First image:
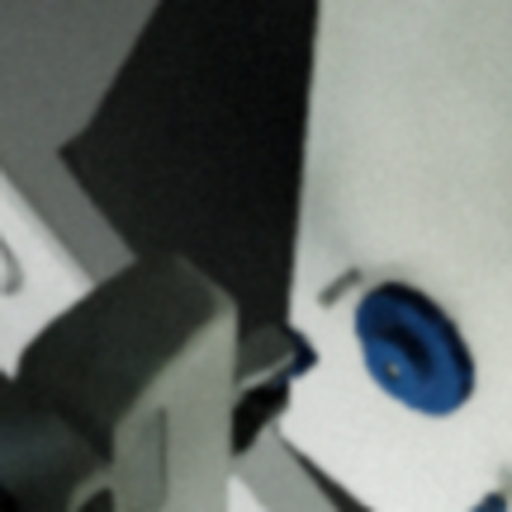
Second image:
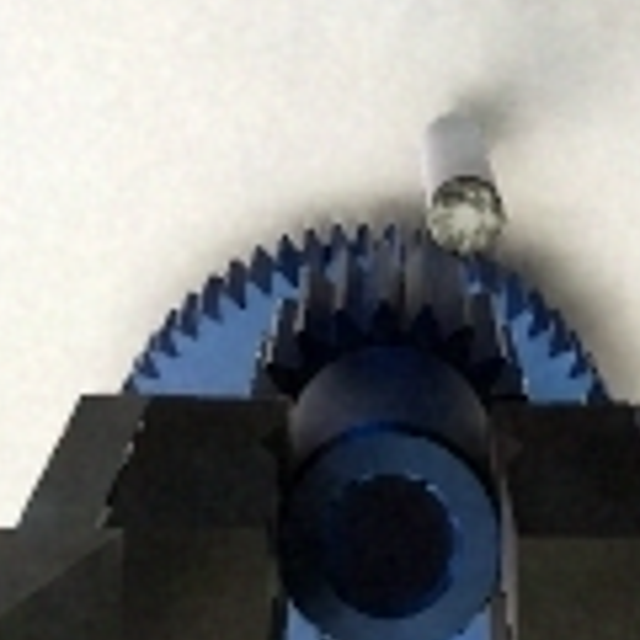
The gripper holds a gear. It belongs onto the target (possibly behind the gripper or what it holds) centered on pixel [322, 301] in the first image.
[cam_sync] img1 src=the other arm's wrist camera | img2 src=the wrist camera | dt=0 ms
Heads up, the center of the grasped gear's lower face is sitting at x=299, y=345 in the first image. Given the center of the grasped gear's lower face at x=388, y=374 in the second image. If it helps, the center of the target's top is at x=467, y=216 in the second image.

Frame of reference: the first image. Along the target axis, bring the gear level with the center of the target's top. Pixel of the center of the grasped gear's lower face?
x=330, y=321
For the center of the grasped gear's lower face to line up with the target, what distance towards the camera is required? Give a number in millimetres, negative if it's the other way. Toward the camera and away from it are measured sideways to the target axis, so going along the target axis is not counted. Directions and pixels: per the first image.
5
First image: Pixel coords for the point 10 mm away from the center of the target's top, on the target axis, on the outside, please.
x=306, y=313
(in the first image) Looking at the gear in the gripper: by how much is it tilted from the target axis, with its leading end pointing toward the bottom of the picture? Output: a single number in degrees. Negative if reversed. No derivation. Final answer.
0
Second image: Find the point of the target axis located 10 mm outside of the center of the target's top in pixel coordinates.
x=475, y=258
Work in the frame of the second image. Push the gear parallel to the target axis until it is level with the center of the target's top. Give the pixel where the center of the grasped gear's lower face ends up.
x=386, y=270
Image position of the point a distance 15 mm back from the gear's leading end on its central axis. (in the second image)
x=389, y=488
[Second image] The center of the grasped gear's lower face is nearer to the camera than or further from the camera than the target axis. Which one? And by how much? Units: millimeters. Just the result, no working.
4 mm further
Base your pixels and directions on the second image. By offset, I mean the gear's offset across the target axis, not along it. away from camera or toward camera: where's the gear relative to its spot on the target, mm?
away from camera, 4 mm
